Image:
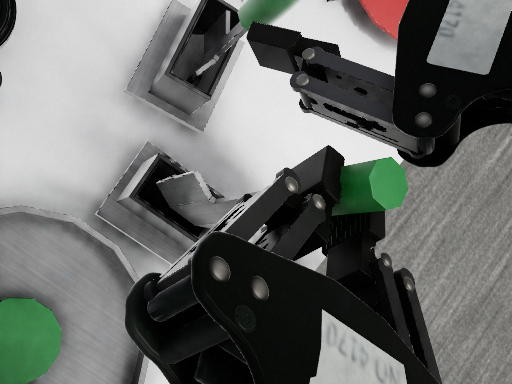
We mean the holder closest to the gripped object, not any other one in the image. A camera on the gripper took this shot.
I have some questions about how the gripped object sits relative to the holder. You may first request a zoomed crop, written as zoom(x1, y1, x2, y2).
zoom(130, 40, 430, 340)
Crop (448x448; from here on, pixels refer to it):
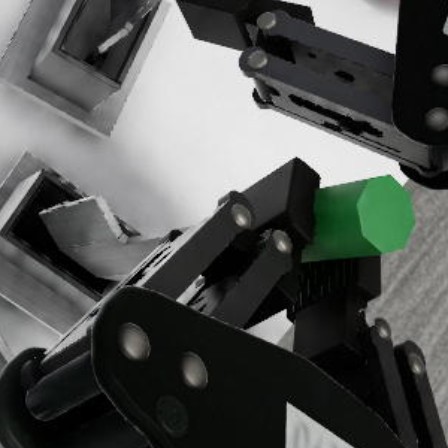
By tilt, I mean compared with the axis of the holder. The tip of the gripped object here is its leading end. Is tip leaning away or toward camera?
toward
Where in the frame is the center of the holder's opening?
(85, 246)
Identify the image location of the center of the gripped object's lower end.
(88, 245)
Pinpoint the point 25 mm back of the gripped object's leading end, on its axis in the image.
(127, 238)
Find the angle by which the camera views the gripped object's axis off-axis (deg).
26
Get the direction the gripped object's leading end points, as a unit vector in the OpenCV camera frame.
[-0.53, 0.10, 0.84]
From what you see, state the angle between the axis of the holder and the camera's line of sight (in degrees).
16
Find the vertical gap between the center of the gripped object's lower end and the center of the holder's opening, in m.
0.003
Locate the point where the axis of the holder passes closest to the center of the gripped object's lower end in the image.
(88, 245)
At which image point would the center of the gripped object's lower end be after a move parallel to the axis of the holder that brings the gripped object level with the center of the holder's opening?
(86, 246)
